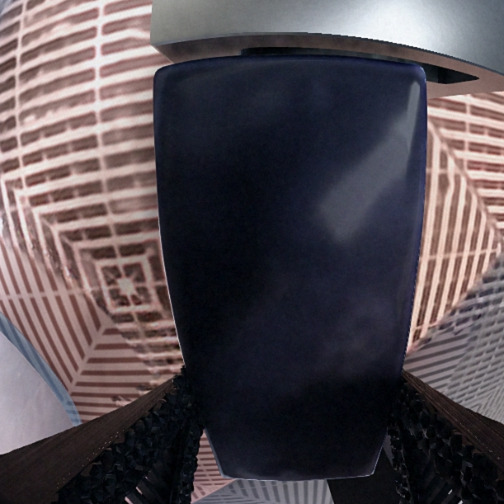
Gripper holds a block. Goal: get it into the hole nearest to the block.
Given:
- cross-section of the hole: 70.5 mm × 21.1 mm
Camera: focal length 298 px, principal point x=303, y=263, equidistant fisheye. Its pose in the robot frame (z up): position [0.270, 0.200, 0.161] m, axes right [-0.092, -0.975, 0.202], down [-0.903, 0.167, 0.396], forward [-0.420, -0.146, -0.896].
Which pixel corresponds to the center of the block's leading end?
x=287, y=59
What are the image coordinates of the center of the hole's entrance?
x=365, y=63
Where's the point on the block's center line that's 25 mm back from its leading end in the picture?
x=288, y=156
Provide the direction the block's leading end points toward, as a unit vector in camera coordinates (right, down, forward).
[-0.01, -0.95, -0.32]
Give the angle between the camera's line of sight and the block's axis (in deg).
69.3
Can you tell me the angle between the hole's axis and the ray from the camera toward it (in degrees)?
75.3
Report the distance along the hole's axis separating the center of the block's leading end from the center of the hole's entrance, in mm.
2.8
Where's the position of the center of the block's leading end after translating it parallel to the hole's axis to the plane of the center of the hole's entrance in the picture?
x=287, y=49
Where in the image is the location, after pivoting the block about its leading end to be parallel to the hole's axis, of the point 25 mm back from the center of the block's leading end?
x=289, y=156
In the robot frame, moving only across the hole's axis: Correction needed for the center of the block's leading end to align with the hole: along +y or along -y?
-y
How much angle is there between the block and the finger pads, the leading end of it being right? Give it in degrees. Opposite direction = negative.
-0.7
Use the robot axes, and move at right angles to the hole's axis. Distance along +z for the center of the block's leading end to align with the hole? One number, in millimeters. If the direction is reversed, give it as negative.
-7.6
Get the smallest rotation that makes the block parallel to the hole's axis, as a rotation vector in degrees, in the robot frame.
[0, -5, 1]
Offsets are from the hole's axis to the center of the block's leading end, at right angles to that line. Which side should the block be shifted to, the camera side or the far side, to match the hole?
The far side, 14.0 mm.
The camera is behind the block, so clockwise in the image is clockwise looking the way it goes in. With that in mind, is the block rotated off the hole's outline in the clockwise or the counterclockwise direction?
It's rotated off in the counterclockwise direction.
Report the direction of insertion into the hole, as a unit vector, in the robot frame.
[1.00, -0.09, 0.00]
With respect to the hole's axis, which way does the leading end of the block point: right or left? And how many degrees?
0.4° left
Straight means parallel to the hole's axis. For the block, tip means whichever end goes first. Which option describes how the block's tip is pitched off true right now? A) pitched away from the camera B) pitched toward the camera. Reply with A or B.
A
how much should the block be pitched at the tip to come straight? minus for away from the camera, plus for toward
+5.4°
